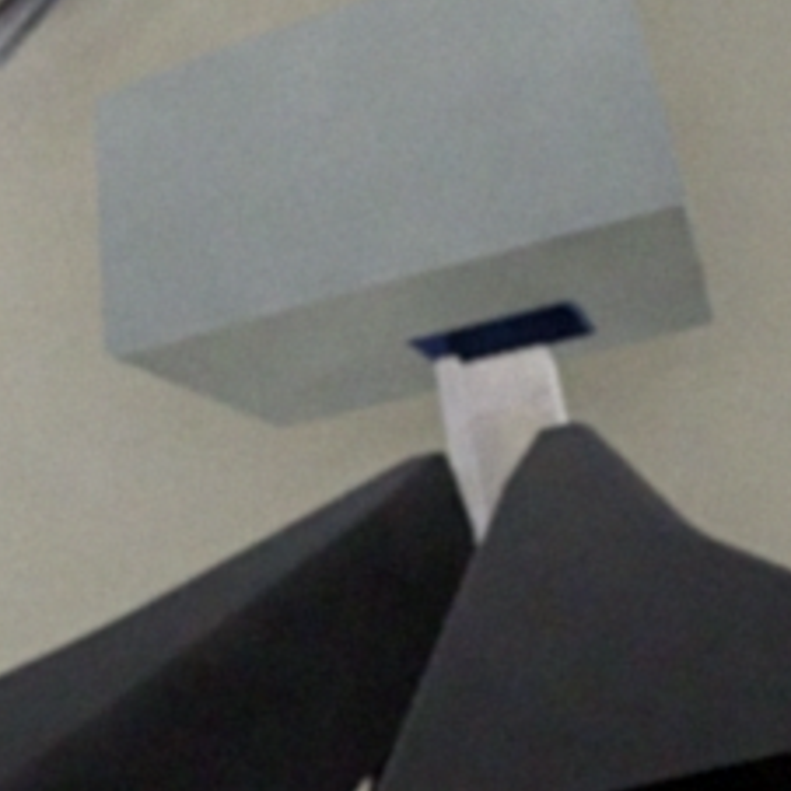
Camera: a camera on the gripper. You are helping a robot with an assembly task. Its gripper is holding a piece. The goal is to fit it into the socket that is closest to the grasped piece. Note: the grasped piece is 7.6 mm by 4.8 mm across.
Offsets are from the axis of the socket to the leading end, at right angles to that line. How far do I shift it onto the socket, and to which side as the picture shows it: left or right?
1.1 mm to the right
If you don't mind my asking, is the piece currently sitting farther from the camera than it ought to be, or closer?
closer
